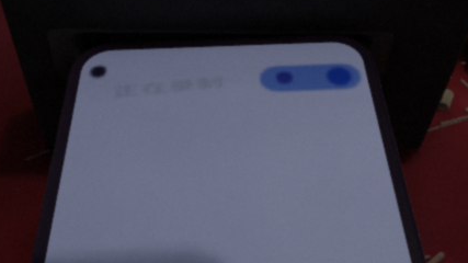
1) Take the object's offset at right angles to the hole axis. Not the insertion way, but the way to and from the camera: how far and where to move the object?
2 mm farther from the camera
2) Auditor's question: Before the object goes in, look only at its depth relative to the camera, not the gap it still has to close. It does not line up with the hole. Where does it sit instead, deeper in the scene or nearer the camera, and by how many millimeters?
Nearer the camera, 2 mm
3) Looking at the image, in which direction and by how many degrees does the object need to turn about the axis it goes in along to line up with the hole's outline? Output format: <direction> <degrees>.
clockwise 4
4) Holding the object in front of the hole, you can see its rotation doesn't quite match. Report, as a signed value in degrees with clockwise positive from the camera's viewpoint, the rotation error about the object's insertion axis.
-4 degrees
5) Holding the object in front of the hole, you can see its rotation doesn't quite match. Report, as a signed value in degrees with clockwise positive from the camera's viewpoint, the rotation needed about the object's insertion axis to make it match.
+4 degrees
